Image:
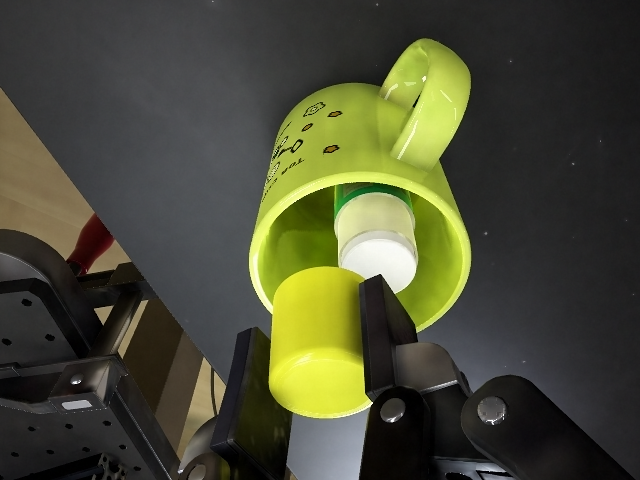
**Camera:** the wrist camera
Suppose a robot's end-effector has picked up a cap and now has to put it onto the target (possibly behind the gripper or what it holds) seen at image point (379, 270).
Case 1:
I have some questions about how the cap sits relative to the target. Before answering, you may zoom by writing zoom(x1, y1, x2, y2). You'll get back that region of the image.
zoom(80, 140, 420, 480)
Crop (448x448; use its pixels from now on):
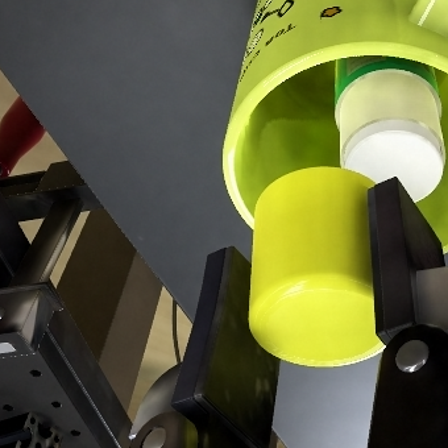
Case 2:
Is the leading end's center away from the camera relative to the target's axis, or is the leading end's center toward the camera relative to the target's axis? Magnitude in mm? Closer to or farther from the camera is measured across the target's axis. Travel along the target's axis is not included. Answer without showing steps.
Toward, 4.2 mm
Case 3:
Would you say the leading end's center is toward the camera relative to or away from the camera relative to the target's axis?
Toward
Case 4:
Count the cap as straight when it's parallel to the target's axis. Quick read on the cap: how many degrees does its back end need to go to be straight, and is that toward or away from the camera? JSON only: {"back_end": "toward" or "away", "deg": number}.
{"back_end": "toward", "deg": 5}
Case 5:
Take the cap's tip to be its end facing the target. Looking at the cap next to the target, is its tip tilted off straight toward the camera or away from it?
Its tip is tilted off toward the camera.
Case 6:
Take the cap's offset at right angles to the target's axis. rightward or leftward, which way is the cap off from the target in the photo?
leftward
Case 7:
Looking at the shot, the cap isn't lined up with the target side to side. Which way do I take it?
Right
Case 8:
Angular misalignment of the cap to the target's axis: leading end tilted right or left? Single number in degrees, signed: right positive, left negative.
-2
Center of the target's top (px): (393, 171)
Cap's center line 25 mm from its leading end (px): (325, 309)
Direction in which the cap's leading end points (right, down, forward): [-0.02, -0.66, 0.75]
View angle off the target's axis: 40°
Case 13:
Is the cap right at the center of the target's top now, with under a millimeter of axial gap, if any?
No
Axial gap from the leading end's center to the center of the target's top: 19.4 mm
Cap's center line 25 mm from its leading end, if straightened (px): (320, 302)
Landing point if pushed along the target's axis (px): (324, 161)
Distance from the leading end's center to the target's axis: 17.8 mm
